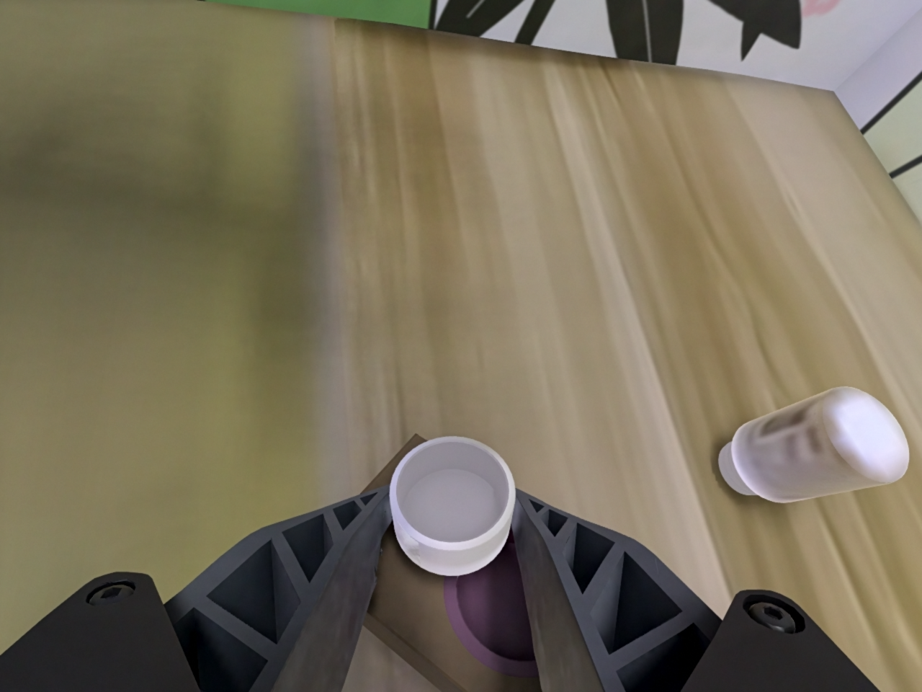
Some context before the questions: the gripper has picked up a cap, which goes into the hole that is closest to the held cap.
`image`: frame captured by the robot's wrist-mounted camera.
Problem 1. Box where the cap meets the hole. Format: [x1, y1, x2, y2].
[300, 322, 670, 692]
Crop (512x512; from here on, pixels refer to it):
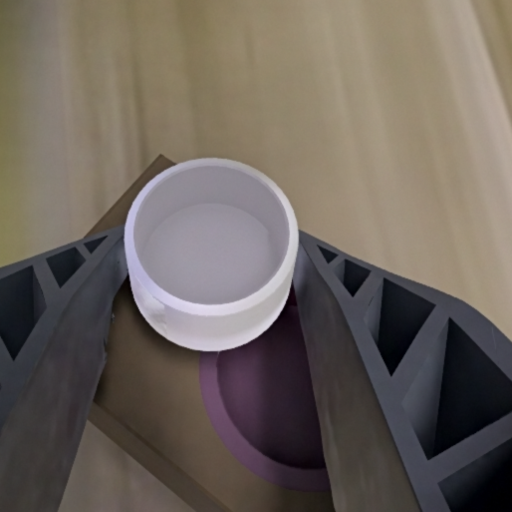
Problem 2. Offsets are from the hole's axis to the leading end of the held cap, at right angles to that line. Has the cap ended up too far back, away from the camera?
Yes
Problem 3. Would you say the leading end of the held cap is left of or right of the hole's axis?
left
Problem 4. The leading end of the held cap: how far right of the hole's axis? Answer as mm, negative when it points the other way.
-19.4
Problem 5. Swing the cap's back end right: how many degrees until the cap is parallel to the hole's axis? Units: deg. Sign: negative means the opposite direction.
+3
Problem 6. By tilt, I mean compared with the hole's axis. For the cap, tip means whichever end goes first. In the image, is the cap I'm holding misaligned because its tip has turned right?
Yes
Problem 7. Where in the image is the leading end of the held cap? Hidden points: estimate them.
(211, 270)
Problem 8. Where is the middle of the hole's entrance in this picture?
(301, 369)
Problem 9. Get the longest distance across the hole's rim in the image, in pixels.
187 px
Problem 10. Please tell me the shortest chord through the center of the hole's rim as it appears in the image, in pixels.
164 px
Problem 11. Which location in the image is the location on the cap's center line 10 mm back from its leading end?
(211, 241)
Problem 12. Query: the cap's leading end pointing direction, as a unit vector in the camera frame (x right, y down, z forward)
[-0.02, 0.72, 0.70]
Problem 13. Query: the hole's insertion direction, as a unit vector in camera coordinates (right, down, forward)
[-0.08, 0.71, 0.70]
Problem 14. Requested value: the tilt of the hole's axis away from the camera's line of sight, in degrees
21°
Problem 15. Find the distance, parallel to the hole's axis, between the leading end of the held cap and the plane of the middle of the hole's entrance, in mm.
12.1 mm
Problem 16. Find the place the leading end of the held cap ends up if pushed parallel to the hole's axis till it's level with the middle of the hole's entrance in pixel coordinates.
(206, 300)
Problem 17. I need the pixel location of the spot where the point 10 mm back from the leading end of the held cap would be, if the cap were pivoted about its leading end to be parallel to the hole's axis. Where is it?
(215, 242)
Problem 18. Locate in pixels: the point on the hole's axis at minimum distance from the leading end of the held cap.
(313, 342)
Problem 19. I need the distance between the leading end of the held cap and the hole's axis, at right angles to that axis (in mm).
20.3 mm
